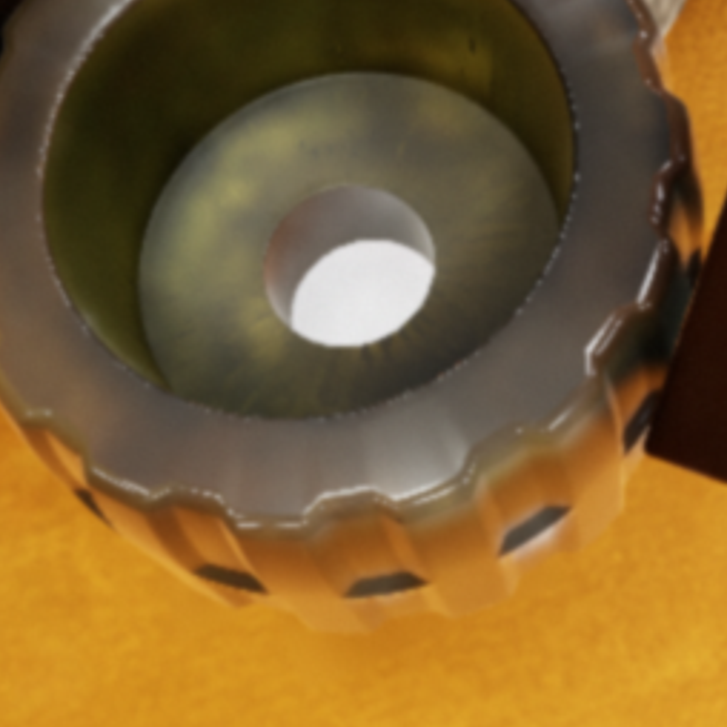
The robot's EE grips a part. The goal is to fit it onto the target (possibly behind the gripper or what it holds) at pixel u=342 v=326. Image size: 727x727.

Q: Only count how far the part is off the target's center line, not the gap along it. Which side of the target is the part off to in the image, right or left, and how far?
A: Right, 2.7 mm
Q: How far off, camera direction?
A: 2.0 mm too close to the camera.
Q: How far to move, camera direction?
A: 2.0 mm away from the camera.
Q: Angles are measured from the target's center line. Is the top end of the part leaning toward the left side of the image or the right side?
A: Left side
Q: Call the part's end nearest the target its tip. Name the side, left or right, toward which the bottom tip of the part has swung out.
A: right
